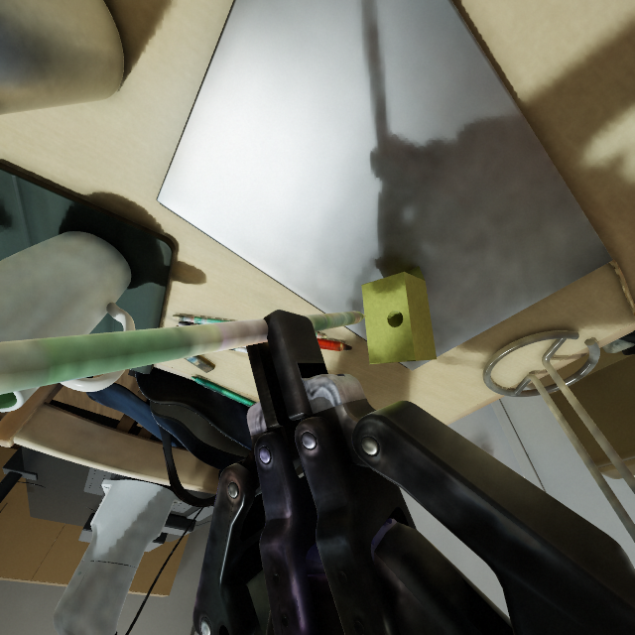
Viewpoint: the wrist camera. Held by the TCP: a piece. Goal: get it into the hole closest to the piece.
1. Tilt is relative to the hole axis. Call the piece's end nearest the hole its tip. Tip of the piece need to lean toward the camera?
Yes
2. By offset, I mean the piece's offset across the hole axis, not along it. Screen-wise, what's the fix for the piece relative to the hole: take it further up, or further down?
Take it further up on the screen.
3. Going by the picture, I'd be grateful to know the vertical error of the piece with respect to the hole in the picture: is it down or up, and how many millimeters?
Down, 1 mm
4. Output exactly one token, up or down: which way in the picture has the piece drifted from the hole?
down
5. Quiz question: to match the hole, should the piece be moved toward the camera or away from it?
Toward it
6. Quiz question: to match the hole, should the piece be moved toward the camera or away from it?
Toward it
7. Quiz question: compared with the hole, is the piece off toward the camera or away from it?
Away from it
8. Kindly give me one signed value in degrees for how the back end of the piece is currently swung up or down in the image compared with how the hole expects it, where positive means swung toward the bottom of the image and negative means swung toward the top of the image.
+6°
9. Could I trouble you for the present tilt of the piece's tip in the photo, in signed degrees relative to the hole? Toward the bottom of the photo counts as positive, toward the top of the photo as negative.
-6°
